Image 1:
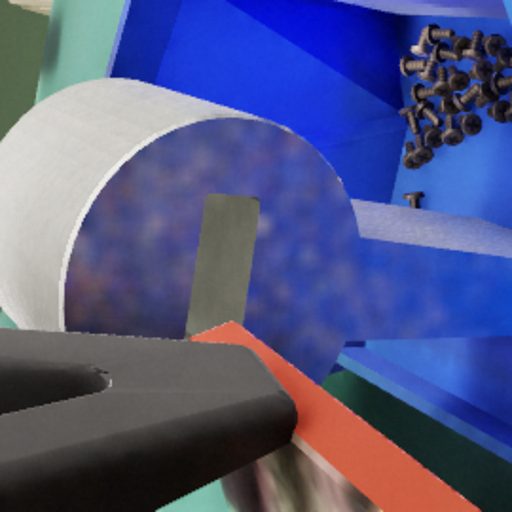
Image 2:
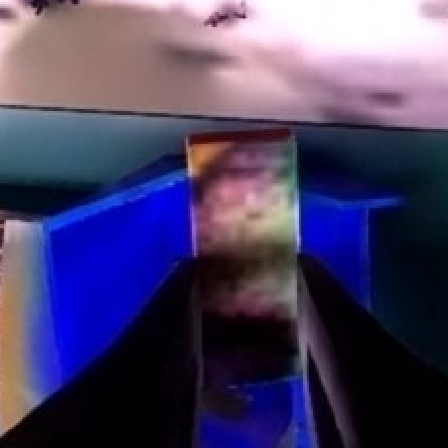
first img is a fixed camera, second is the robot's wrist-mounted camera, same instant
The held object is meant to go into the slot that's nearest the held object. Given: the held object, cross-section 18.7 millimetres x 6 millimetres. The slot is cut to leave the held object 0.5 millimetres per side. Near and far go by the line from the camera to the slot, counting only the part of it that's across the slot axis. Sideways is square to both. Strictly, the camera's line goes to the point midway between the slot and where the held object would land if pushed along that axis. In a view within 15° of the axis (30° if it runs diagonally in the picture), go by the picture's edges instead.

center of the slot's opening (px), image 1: [221, 283]
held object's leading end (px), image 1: [229, 411]
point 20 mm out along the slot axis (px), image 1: [308, 337]
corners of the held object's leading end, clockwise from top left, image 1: [181, 337], [233, 316], [275, 483], [225, 507]
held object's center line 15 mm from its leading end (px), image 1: [288, 468]
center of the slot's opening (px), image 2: [198, 398]
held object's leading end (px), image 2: [251, 374]
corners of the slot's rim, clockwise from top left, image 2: [160, 376], [252, 396], [241, 422], [145, 400]
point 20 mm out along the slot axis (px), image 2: [196, 302]
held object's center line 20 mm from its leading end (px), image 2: [246, 277]
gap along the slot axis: 8.3 mm
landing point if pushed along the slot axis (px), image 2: [251, 414]
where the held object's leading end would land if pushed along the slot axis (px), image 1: [196, 384]

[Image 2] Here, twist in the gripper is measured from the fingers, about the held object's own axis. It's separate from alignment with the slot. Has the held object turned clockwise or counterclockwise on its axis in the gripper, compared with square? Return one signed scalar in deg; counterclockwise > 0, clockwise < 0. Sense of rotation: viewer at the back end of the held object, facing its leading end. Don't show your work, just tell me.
6

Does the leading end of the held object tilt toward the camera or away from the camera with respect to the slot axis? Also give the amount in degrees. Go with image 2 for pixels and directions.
4 degrees away

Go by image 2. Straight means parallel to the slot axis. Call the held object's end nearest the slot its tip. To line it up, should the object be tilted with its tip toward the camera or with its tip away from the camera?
Tilt it 4° with its tip toward the camera.

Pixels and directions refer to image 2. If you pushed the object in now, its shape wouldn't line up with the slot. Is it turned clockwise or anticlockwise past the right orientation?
It's turned anticlockwise past it.

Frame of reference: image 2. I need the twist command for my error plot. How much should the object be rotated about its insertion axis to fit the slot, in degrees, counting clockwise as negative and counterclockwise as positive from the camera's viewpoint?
-24°

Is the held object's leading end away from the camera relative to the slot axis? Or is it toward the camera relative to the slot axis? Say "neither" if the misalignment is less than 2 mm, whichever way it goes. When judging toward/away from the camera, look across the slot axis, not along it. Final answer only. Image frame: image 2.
toward

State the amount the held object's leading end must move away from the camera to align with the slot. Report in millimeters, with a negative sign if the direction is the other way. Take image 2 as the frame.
5.0

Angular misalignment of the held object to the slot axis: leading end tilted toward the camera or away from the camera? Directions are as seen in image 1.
away
